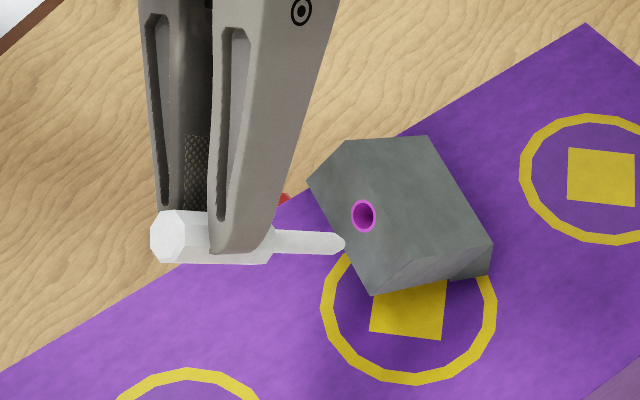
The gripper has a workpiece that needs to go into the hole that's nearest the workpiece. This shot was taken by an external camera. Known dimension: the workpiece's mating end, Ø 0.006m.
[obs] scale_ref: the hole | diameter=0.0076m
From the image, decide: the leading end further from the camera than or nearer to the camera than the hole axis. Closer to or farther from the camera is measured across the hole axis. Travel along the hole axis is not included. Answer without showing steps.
nearer

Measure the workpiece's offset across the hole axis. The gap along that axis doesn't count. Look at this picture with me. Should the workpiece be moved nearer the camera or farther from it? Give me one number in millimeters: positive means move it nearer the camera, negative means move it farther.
-2.7 mm

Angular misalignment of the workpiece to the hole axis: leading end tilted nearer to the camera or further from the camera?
further

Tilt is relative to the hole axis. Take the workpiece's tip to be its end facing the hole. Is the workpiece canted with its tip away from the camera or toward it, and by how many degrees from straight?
Tip away from the camera, 2.4°

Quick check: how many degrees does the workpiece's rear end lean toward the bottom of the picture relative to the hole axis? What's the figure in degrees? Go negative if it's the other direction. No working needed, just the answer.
-7.7

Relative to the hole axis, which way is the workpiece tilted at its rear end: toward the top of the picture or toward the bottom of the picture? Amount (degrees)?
7.7 degrees up

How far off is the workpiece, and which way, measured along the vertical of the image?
6.8 mm toward the bottom

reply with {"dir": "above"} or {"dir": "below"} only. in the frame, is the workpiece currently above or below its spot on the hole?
{"dir": "below"}
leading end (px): (341, 244)
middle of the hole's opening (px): (363, 216)
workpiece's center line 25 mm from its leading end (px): (278, 241)
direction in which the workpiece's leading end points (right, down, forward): [0.66, 0.06, 0.75]
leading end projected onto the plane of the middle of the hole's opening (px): (374, 238)
